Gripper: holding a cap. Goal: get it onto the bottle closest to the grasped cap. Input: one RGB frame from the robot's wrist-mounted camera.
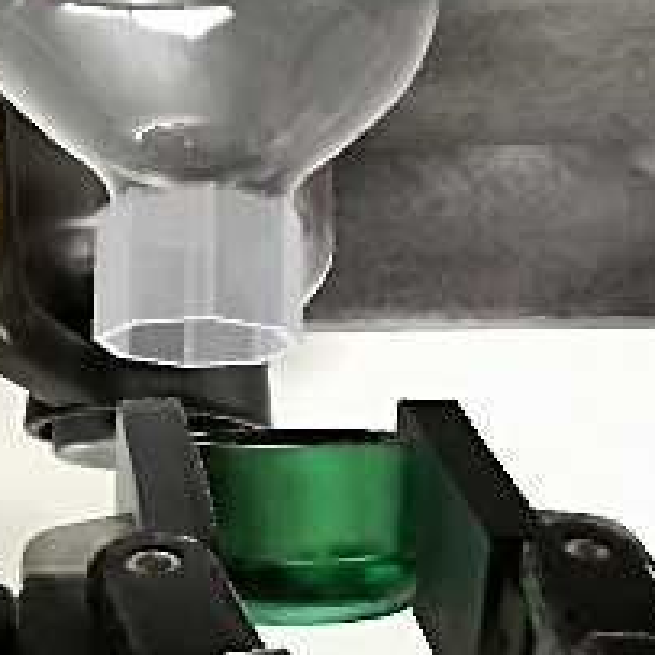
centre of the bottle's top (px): (198, 343)
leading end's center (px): (293, 436)
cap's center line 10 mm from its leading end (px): (294, 520)
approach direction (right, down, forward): [0.04, -0.98, 0.19]
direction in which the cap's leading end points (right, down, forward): [-0.02, -1.00, -0.05]
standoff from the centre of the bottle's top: 11 mm
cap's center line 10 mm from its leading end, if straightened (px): (293, 520)
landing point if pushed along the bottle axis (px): (294, 344)
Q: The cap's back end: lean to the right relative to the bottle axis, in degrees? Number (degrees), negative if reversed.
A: 1
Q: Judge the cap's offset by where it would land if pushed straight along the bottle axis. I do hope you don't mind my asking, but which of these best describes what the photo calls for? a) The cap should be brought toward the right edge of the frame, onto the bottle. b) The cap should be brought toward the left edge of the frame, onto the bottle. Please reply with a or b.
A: b
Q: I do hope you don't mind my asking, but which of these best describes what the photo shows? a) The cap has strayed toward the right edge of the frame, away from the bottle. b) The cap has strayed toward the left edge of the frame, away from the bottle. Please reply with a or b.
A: a
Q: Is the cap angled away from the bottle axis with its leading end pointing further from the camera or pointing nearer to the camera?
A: nearer
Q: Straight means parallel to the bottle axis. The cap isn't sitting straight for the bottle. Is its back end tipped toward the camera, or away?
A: Away
